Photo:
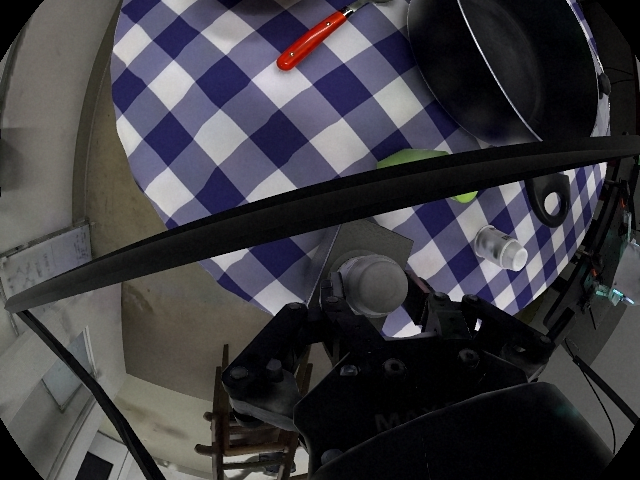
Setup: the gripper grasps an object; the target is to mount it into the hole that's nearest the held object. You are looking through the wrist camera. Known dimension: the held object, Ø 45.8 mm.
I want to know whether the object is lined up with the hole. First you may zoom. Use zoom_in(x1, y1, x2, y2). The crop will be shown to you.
zoom_in(280, 210, 410, 340)
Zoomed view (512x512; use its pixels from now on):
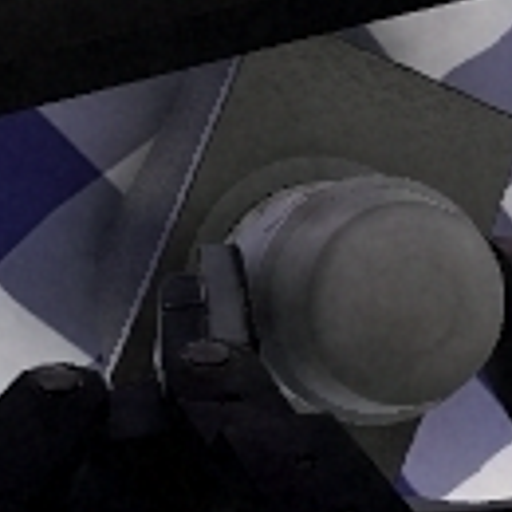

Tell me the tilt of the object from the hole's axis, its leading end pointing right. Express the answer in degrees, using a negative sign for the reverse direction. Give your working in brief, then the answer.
Leading end at (324, 293)
50 mm back along its center line: (378, 300)
If it were straight, that would be at (406, 306)
The difference has a component of 27.6 px left
At about 6.03 px/mm, that's 27.6 / 6.03 = 4.6 mm
Its back end leans asin(4.6 / 50) = 5° that way, so its leading end points right
Final answer: 5

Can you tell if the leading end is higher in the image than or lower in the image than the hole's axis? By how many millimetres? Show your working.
Leading end at (324, 293), hole at (318, 290)
Gap along the axis ≈ 12.9 mm
Pushed straight in, it lands at (308, 291)
Its miss has a component of 0.5 px down in the image
Scale that way ≈ 4.58 px/mm
Offset = 0.5 / 4.58 = 0.1 mm
Final answer: Lower, 0.1 mm

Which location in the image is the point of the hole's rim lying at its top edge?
(317, 181)

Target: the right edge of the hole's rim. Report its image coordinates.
(420, 287)

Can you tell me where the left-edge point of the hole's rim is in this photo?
(210, 292)

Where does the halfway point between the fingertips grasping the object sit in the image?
(354, 286)

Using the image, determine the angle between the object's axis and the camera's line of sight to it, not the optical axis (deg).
10 deg

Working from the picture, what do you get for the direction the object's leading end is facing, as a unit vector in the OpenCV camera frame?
[0.00, 0.15, 0.99]
